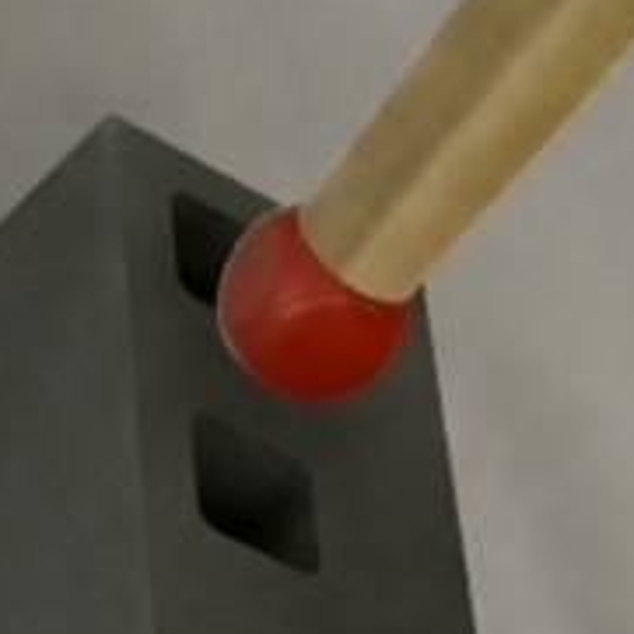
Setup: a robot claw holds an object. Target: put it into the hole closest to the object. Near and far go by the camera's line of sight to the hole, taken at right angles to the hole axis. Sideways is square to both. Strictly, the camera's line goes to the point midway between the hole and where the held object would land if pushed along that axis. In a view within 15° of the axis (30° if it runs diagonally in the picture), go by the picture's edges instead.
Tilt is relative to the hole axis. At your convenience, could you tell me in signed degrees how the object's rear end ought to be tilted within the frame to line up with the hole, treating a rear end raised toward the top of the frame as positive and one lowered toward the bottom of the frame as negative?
-8°
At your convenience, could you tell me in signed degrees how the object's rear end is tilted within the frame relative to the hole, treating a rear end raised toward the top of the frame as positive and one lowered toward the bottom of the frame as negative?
+8°
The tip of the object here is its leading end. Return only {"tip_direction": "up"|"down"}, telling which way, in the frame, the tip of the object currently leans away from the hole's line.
{"tip_direction": "down"}
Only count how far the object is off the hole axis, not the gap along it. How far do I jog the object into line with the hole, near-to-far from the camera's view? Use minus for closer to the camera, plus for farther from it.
+1 mm
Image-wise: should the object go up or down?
Down
